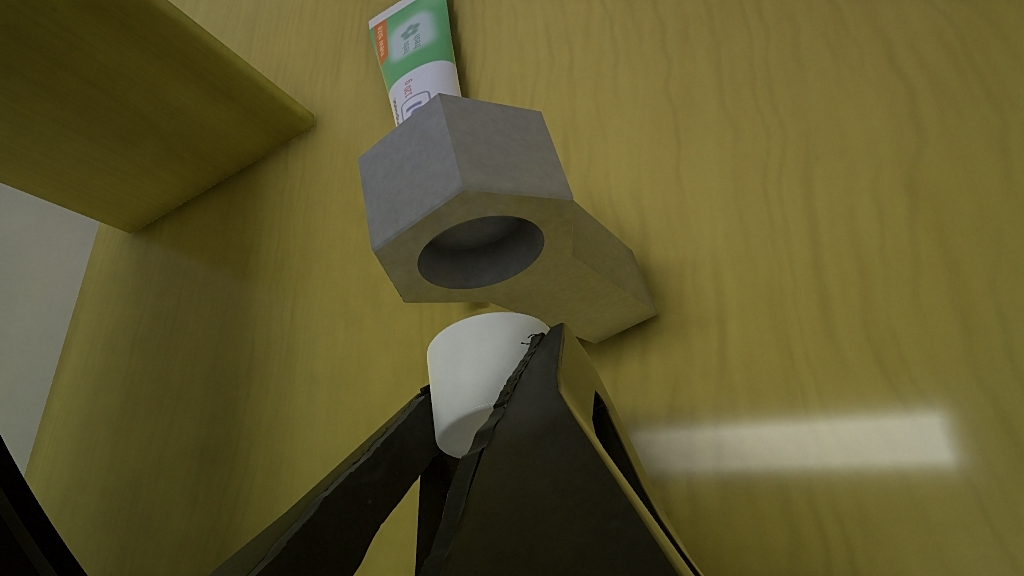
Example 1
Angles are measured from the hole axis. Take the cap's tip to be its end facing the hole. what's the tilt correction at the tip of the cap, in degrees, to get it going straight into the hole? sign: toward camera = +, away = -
+10°
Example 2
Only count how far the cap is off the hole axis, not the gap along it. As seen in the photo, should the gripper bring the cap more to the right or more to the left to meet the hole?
It should bring it more to the right.
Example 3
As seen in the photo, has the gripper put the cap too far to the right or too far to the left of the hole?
It has put it too far to the left.
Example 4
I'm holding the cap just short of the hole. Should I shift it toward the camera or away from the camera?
I should shift it toward the camera.
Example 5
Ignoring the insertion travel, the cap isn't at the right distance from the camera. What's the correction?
Bring it closer to the camera.
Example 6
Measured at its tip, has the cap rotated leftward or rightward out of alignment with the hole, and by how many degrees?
Rightward, 4°
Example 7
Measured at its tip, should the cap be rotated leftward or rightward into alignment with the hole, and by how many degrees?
Leftward, 4°
